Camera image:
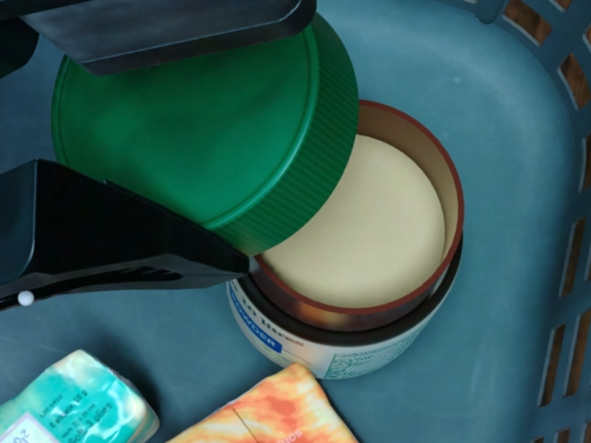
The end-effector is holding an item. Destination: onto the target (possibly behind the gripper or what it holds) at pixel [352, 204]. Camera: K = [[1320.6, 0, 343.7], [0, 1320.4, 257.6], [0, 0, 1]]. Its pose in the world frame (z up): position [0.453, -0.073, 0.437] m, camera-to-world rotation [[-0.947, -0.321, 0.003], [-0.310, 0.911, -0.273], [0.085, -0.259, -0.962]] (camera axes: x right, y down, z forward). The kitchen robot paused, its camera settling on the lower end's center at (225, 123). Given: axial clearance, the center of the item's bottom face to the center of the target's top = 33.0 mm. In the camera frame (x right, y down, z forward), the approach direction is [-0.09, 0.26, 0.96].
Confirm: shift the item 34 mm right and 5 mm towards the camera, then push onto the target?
No. Tilt the item's rear end 26 degrees right and 6 degrees away from the camera, pivoting on its lower end. Then make that move, and push it straight on.
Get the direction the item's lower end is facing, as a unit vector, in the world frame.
[-0.41, -0.17, -0.90]
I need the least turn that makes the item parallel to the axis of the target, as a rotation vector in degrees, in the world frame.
[10, -24, 0]
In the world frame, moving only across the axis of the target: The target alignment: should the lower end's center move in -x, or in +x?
-x
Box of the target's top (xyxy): [239, 98, 465, 315]
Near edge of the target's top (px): (338, 314)
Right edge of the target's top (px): (464, 220)
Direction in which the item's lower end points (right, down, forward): [0.36, 0.21, 0.91]
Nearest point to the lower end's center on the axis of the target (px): (365, 162)
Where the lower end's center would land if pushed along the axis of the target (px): (225, 168)
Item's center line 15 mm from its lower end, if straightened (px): (225, 99)
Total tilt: 26 degrees
